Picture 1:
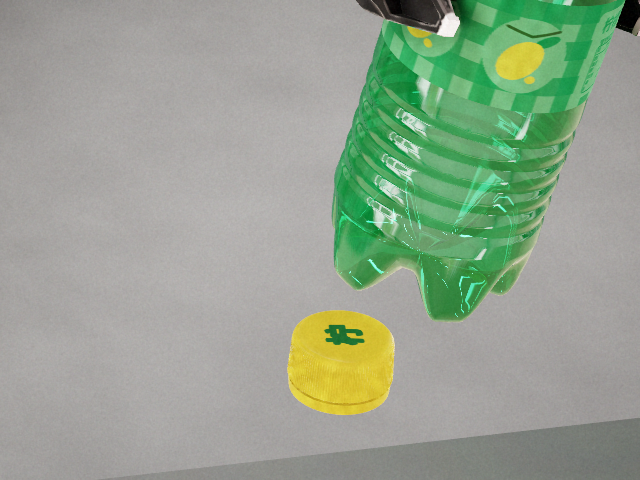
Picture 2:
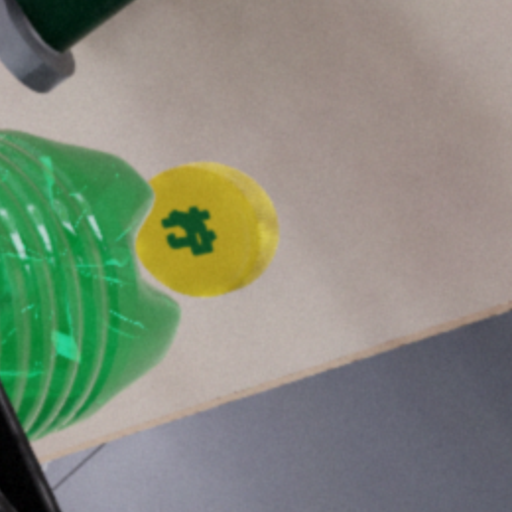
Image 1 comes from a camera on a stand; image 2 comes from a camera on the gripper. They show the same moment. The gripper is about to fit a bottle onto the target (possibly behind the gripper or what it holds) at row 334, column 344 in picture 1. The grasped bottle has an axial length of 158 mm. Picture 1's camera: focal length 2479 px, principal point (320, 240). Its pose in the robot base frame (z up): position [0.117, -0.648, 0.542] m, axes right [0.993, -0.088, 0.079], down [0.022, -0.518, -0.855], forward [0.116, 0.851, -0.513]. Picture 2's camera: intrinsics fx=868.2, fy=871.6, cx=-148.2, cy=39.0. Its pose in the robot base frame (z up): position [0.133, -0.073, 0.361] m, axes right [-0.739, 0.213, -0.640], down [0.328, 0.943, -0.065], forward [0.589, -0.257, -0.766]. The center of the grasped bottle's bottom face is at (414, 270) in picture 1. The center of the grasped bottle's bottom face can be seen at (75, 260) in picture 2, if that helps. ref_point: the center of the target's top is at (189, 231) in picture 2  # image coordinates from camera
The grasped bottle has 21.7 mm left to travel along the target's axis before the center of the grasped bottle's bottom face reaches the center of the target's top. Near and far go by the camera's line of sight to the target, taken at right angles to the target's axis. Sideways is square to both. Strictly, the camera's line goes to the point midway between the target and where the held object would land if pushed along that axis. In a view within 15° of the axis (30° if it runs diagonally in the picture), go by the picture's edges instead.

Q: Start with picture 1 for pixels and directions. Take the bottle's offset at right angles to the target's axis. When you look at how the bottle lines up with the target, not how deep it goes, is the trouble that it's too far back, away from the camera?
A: Yes
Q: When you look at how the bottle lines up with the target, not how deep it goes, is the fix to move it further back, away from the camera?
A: No
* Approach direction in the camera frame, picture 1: [-0.08, 0.86, 0.51]
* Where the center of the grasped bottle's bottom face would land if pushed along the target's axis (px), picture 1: (407, 335)
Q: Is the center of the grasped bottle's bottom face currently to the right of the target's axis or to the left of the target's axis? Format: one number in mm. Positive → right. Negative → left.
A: 17.7
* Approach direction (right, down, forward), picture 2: [0.64, 0.06, 0.77]
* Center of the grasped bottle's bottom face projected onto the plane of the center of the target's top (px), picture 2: (115, 248)
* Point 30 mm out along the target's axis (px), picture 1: (353, 244)
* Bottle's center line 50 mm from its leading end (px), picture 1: (465, 117)
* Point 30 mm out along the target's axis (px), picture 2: (137, 247)
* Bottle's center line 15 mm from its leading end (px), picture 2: (31, 270)
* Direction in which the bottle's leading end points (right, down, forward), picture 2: [0.76, 0.02, 0.64]
